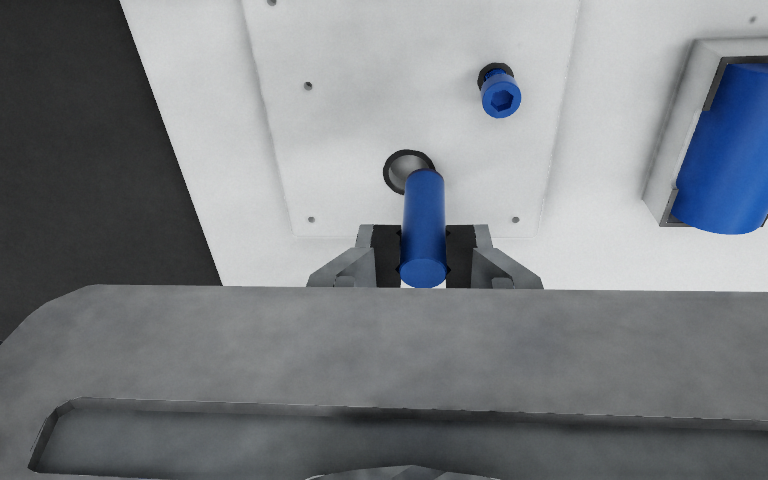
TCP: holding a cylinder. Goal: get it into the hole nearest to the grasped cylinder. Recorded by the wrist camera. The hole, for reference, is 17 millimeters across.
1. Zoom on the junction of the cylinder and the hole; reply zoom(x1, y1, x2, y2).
zoom(320, 120, 510, 310)
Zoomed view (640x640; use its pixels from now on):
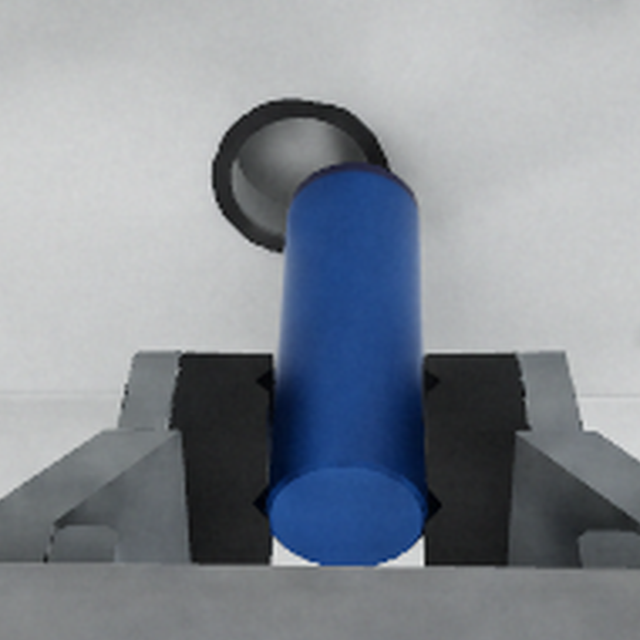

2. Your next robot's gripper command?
Tilt the cylinder's rear end 5.3° to the near side, pivoting on its leading end. Move the cylinder 6.6 mm left and 2.4 mm to the near side. Then push it straight in.

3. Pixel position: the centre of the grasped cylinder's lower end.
(353, 214)

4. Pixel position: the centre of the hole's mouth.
(300, 180)

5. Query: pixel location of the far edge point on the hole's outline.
(298, 240)

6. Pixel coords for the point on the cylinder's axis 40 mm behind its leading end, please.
(348, 445)

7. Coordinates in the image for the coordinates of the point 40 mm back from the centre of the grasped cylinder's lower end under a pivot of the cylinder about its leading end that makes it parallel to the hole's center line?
(348, 418)

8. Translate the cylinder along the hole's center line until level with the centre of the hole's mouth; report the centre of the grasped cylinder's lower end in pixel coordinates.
(353, 200)
